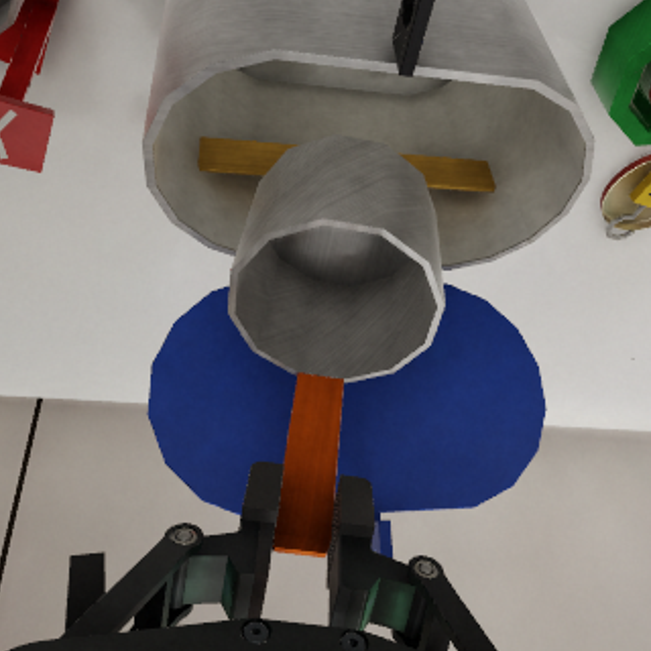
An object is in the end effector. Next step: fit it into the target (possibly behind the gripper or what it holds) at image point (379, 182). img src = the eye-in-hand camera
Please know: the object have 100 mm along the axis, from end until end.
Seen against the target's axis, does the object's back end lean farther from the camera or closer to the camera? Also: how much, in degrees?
Closer, 14°
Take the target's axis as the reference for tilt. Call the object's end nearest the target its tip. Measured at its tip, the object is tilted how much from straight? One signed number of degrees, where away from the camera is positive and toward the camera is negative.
+14°
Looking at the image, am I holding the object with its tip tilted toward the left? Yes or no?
No
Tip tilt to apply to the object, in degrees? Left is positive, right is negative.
+7°
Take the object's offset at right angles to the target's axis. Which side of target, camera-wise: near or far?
Far.
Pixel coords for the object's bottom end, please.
[345, 217]
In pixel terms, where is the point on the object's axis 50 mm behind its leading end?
[334, 320]
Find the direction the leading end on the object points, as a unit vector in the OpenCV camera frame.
[0.02, -0.63, 0.78]
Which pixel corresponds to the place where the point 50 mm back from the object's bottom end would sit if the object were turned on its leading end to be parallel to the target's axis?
[360, 346]
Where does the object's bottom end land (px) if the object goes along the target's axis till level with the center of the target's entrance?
[342, 195]
